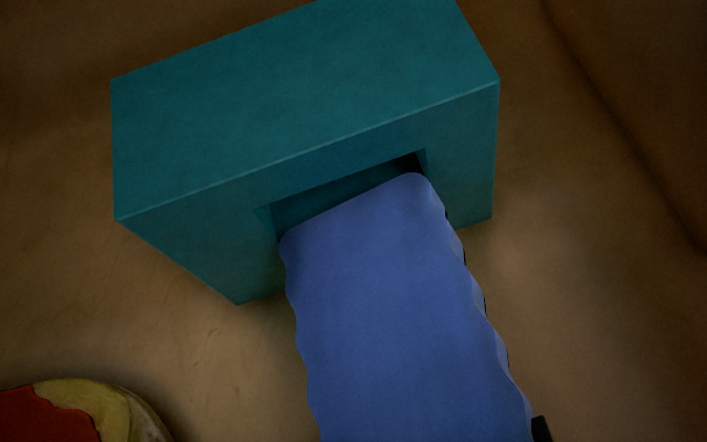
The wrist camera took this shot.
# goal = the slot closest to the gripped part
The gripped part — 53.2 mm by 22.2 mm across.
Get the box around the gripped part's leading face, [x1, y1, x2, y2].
[282, 167, 430, 253]
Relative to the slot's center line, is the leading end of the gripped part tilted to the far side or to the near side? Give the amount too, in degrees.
Far side, 1°
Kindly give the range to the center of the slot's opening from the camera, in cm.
15.7 cm
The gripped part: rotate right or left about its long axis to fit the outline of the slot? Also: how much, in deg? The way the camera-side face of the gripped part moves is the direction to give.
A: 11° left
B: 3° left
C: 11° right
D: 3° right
C
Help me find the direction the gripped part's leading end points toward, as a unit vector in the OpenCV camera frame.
[-0.25, -0.82, 0.51]
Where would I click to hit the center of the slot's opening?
[345, 199]
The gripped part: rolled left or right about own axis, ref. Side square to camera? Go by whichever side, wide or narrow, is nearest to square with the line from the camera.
Left
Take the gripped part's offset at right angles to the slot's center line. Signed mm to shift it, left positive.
2.3 mm
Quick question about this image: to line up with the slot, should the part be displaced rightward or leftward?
It should be displaced leftward.
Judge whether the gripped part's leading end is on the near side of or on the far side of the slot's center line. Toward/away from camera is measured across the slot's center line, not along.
Far side
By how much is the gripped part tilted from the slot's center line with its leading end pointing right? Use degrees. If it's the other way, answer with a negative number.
0
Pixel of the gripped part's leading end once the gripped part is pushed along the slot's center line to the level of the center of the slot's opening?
[356, 209]
